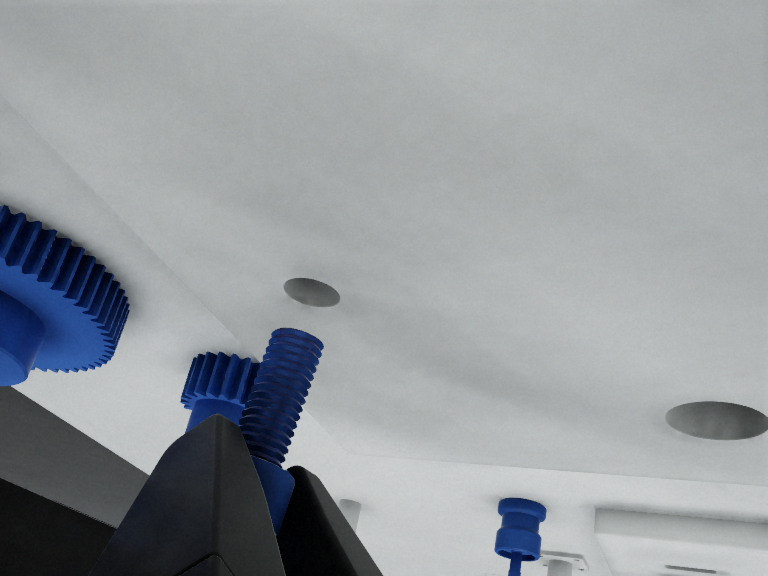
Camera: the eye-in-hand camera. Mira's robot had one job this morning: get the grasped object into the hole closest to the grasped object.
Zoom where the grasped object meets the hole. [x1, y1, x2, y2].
[130, 230, 420, 520]
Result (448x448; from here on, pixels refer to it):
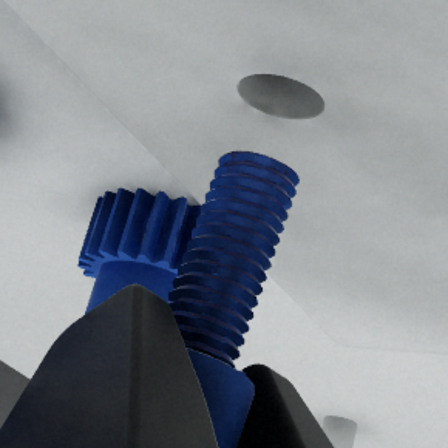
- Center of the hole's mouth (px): (280, 98)
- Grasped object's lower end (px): (260, 169)
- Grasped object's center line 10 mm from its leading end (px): (226, 263)
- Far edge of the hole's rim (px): (275, 116)
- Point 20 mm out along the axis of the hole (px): (232, 279)
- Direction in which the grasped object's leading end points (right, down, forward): [0.27, -0.85, 0.45]

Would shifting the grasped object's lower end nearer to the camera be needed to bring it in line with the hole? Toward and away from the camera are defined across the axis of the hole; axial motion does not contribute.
No

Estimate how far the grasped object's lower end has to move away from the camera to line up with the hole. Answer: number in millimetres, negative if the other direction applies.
2.9

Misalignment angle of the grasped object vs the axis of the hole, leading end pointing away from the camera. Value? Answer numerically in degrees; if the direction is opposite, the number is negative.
-2

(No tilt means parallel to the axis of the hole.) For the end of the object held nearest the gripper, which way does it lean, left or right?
left
